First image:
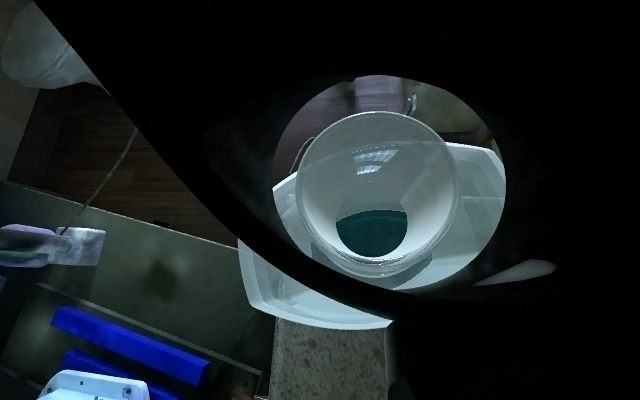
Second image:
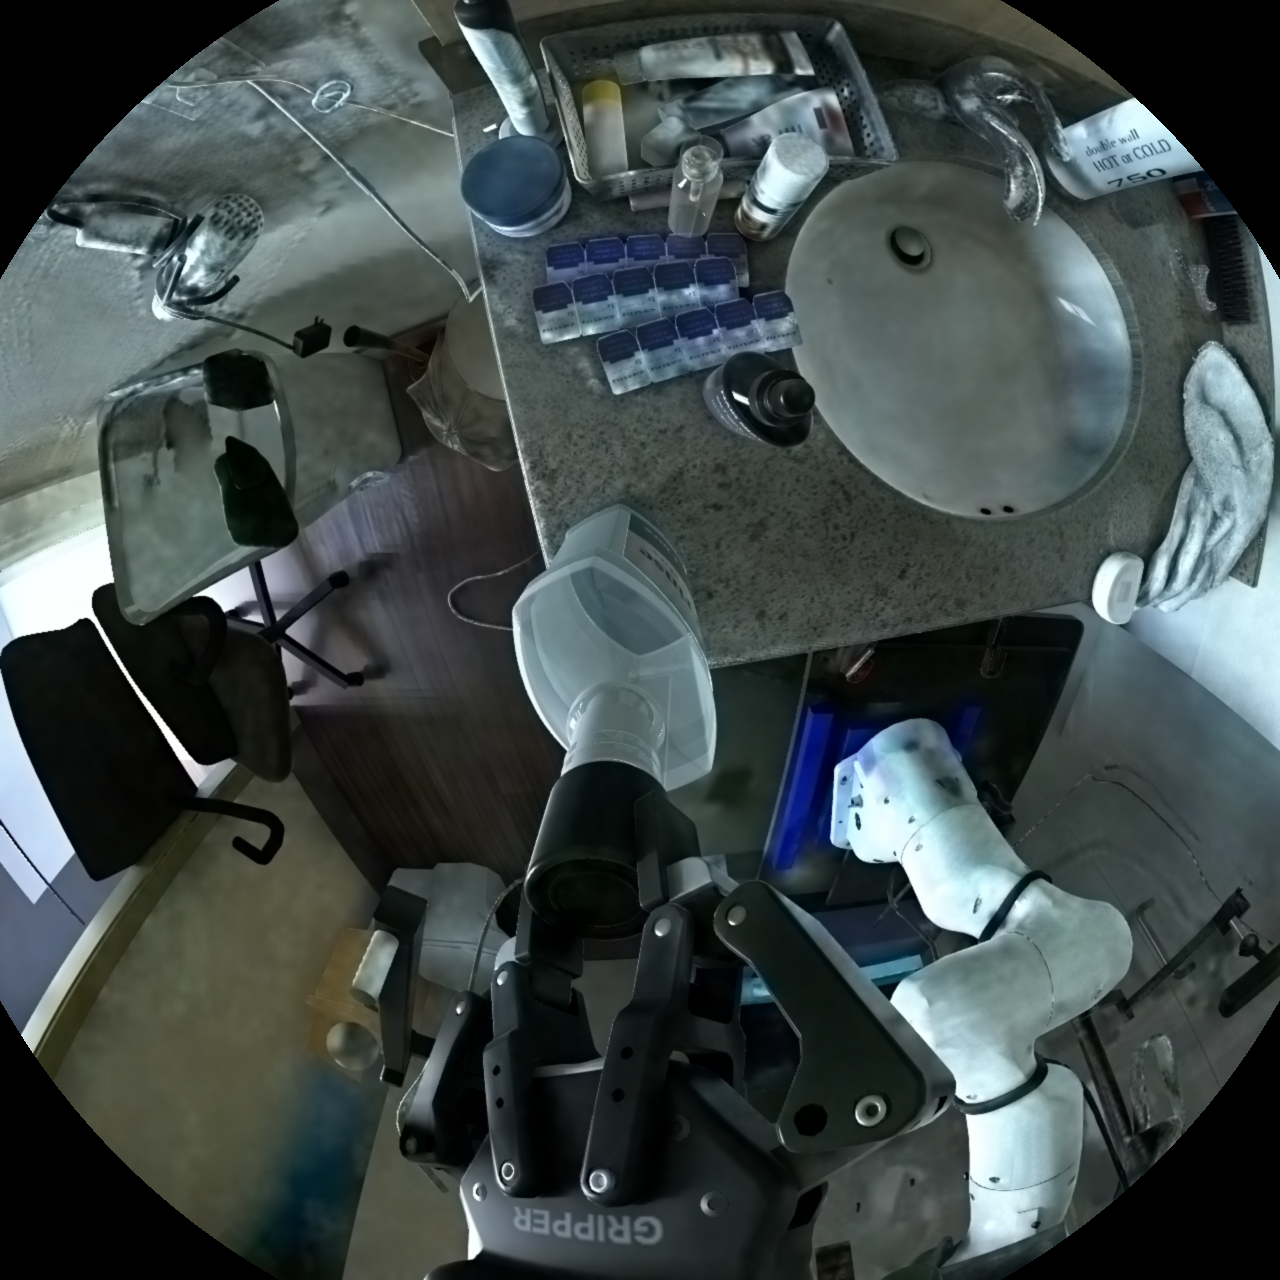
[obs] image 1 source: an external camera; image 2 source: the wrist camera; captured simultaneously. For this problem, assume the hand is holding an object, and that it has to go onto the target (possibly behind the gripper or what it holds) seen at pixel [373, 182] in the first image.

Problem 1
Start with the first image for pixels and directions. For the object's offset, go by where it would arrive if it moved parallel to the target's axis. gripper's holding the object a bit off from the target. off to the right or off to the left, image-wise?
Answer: to the right
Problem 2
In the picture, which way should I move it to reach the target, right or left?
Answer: left
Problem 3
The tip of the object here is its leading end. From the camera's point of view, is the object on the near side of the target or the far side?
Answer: The near side.
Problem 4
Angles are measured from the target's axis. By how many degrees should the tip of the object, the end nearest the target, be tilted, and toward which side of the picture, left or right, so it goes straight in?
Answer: 4° to the right
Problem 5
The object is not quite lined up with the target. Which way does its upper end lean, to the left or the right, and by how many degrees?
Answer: To the right, 4°
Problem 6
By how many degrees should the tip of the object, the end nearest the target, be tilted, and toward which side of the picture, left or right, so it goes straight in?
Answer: 4° to the right
